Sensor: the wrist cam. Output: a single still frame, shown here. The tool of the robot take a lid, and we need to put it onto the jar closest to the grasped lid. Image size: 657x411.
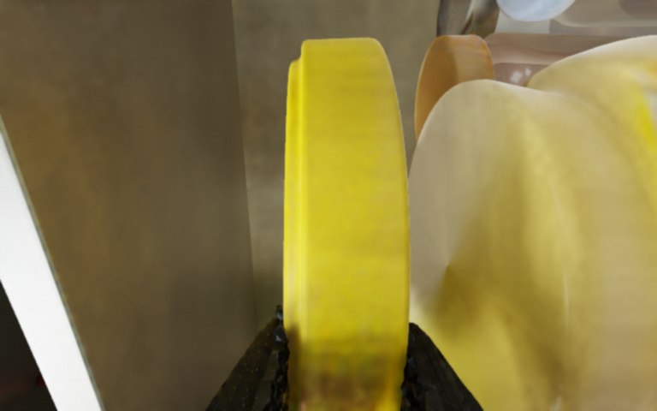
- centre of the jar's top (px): (443, 268)
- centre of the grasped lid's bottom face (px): (361, 241)
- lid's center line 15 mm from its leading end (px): (313, 241)
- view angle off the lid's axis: 82 degrees
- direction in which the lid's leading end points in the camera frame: [1.00, 0.00, 0.06]
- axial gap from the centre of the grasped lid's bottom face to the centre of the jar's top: 24.7 mm
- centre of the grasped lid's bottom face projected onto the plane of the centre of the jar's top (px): (437, 240)

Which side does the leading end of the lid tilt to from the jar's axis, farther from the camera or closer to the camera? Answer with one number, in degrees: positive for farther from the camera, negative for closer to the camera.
-1

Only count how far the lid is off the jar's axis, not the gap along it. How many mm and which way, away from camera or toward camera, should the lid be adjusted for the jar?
3.9 mm toward the camera.

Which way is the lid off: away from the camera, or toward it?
away

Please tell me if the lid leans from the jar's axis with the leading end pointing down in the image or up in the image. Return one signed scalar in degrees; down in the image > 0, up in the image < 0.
1

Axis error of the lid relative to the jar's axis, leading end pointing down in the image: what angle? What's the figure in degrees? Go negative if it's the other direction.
1

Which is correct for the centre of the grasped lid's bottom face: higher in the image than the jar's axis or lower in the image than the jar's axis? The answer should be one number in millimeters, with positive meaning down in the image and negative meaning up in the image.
-8.9

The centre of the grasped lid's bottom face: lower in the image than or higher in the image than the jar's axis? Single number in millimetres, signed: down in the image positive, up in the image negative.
-8.9
